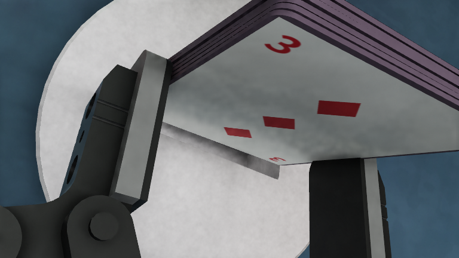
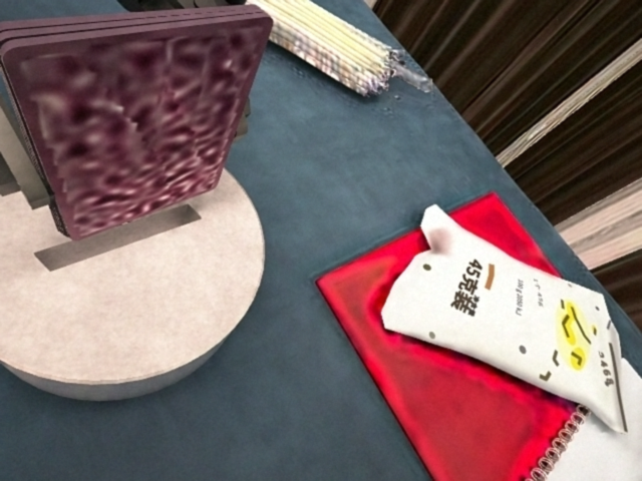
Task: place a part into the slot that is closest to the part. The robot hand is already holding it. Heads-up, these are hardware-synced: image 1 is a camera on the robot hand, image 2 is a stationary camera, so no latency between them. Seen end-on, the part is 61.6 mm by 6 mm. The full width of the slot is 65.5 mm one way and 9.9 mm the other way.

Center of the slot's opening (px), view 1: (210, 139)
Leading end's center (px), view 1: (208, 130)
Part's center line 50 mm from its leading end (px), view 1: (292, 108)
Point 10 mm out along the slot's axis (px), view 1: (220, 138)
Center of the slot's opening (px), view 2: (126, 233)
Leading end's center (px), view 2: (144, 209)
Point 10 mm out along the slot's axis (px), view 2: (126, 222)
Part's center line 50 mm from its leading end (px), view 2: (148, 135)
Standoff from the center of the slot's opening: 16 mm
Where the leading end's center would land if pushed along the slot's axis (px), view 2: (142, 228)
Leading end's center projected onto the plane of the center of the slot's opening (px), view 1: (194, 132)
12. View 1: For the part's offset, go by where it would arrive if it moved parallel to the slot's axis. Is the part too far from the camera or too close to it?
Too close to the camera, by 6 mm.
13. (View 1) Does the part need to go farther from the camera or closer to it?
Farther from the camera, by 6 mm.
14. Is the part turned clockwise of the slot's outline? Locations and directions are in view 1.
No.
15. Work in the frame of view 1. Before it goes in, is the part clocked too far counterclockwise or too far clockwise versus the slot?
counterclockwise
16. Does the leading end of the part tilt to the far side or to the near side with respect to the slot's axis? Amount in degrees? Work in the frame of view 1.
Near side, 4 deg
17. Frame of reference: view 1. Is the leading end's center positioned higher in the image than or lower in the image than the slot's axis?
Higher
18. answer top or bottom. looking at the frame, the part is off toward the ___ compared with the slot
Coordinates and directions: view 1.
top
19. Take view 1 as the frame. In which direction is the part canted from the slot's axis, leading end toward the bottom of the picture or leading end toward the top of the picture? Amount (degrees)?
Down, 3 deg
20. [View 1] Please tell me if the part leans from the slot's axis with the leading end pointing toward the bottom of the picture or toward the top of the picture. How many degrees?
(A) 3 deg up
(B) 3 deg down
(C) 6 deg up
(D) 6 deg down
B
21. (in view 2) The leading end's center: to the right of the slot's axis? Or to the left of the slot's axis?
Right
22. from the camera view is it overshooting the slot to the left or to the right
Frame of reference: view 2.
to the right
